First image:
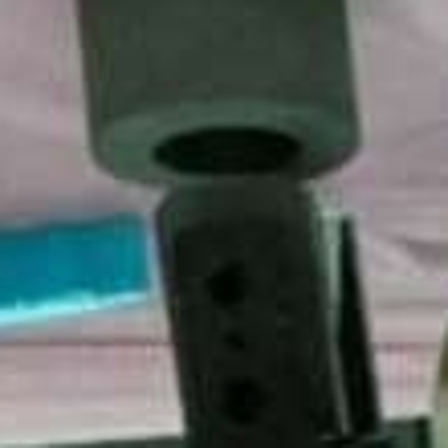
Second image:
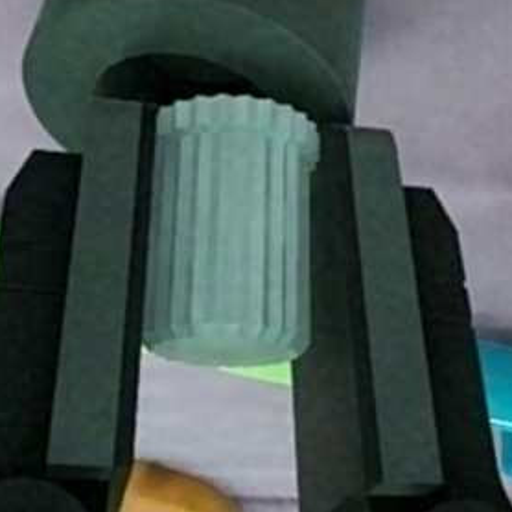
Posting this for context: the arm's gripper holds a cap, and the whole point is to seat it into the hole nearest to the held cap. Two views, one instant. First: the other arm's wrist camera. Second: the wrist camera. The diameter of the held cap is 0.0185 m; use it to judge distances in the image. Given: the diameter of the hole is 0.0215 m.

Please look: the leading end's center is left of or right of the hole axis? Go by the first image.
right
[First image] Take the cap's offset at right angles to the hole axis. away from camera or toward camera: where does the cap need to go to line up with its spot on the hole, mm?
toward camera, 4 mm
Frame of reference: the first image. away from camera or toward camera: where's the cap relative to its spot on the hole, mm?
away from camera, 4 mm
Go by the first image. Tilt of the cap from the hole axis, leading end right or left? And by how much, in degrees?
right, 7°
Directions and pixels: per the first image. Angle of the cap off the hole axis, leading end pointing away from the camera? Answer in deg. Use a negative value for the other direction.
-11
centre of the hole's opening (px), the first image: [228, 152]
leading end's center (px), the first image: [284, 193]
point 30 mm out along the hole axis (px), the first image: [248, 352]
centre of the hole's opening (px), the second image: [184, 115]
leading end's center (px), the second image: [231, 134]
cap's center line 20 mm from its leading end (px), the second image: [224, 319]
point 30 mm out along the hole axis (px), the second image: [126, 358]
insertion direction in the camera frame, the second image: [0.16, -0.81, 0.56]
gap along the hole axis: 6 mm
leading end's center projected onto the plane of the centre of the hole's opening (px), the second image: [239, 94]
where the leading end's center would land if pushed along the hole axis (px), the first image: [280, 157]
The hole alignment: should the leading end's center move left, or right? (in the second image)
left
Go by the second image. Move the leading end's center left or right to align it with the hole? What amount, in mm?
left, 5 mm
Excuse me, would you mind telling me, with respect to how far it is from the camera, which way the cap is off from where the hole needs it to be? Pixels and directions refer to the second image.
Too near the camera
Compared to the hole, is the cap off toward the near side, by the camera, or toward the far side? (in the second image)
Toward the near side, 6 mm.
